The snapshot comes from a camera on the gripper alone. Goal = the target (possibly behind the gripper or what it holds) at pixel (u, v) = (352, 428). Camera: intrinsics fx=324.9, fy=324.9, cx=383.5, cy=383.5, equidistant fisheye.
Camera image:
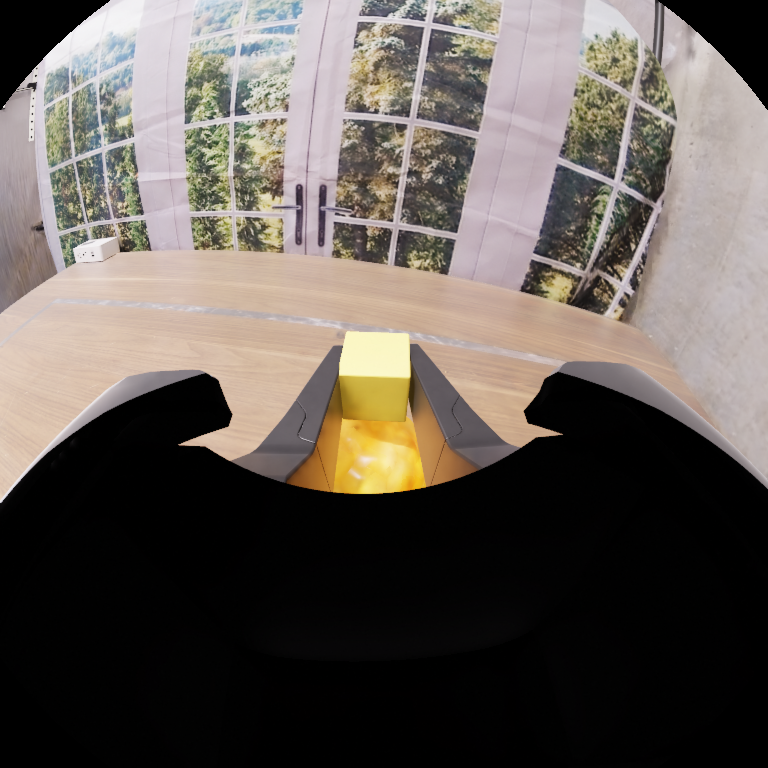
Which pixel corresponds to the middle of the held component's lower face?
(375, 398)
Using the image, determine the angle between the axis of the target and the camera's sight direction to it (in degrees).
42
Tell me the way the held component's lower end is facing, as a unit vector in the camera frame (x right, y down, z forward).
[-0.02, 0.70, 0.71]
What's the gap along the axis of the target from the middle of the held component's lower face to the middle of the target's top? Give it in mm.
10.6 mm
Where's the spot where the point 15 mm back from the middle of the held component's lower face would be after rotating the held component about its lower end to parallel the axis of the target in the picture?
(380, 369)
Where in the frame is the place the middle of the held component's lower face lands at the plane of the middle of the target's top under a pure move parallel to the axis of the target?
(373, 416)
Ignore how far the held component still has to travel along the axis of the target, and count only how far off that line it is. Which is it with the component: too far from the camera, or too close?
Too far from the camera, 8.6 mm.
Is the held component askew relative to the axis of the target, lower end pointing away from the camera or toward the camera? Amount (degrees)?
6 deg away
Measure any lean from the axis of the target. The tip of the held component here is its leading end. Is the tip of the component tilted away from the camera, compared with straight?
Yes
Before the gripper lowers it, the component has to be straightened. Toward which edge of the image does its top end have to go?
Right
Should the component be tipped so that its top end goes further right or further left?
right
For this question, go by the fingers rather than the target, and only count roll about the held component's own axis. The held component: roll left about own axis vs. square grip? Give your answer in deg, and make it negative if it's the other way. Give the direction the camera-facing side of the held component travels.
5
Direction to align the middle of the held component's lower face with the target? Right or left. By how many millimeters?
8.1 mm left
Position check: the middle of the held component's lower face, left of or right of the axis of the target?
Right
